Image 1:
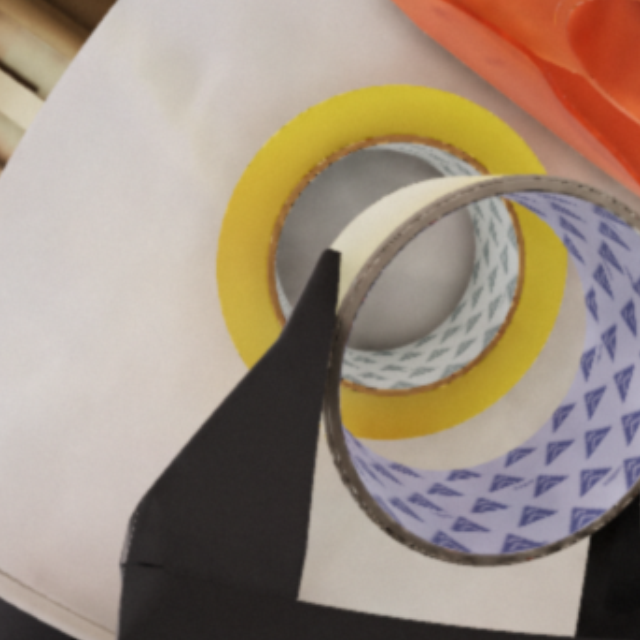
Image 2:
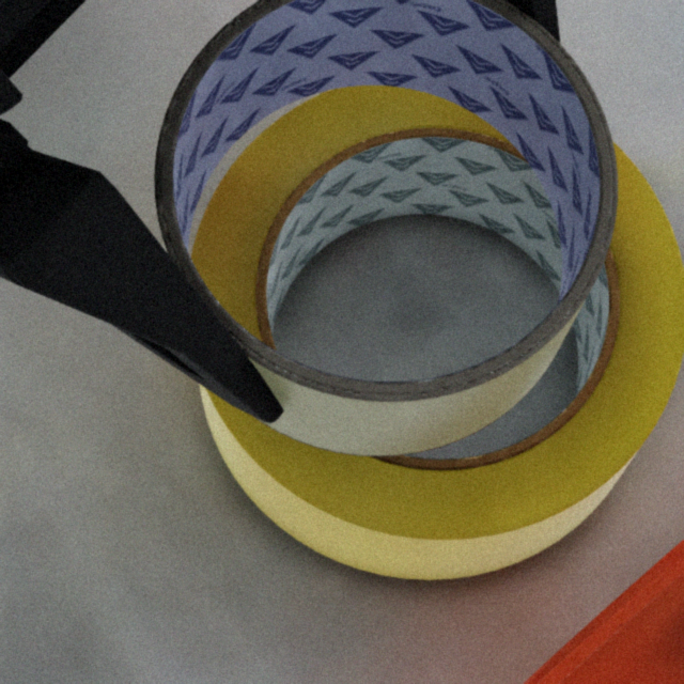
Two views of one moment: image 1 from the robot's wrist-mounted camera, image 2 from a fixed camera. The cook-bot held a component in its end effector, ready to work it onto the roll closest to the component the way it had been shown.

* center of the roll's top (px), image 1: (401, 269)
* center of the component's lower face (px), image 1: (459, 336)
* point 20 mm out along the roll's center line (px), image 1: (415, 280)
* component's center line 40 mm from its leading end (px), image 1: (521, 379)
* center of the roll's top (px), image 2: (437, 292)
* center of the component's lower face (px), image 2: (375, 257)
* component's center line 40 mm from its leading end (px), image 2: (385, 185)
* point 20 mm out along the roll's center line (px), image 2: (444, 259)
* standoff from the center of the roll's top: 33 mm
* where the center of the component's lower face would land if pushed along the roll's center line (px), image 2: (369, 312)
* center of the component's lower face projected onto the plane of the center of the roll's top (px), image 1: (429, 310)
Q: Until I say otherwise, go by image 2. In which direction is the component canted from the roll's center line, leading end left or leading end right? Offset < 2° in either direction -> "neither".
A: neither
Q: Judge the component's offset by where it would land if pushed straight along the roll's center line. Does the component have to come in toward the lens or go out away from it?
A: out
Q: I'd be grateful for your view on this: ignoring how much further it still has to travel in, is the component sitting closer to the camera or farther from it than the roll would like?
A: closer
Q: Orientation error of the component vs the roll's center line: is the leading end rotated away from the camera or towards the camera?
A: away
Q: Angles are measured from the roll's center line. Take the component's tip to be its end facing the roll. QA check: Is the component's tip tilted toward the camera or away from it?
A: The tip is tilted 2° away from the camera.
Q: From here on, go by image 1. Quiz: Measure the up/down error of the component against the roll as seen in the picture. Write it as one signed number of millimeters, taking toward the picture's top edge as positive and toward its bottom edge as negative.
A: -13 mm
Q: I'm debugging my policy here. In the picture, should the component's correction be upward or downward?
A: Upward
